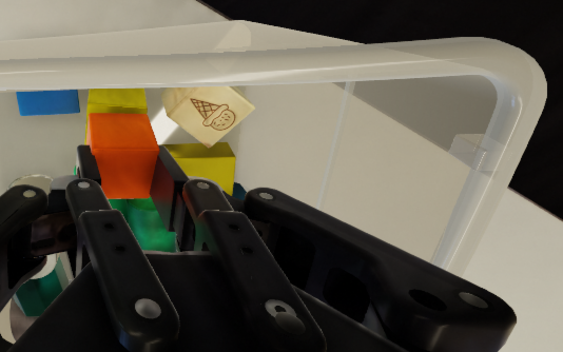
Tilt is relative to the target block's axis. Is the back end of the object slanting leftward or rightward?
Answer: It slants rightward.
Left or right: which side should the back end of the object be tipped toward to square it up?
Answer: Left
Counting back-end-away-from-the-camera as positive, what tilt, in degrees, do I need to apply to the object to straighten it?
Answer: -8.1 degrees
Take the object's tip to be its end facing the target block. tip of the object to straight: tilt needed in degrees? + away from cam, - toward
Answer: +8.1°
